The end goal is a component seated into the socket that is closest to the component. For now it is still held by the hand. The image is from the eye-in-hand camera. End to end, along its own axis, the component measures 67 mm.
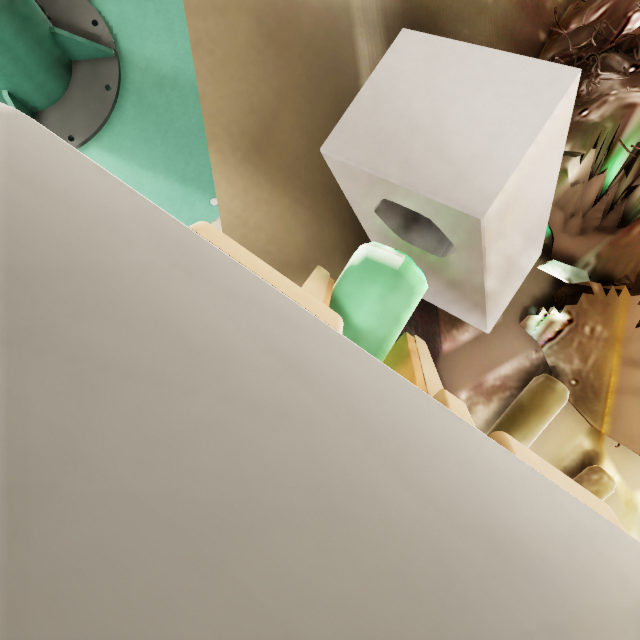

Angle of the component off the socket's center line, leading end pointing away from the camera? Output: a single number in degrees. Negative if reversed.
11

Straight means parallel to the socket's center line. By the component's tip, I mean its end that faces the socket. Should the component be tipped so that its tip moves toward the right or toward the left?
Its tip should move toward the right.

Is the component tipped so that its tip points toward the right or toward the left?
Its tip points toward the left.

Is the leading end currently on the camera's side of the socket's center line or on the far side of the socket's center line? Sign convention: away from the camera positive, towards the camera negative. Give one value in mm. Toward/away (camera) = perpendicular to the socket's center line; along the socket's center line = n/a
14

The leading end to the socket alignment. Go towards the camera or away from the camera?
Towards
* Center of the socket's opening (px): [413, 229]
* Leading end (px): [395, 262]
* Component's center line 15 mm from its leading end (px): [369, 303]
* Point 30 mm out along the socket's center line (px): [349, 325]
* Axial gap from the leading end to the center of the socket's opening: 6 mm
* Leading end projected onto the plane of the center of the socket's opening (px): [406, 244]
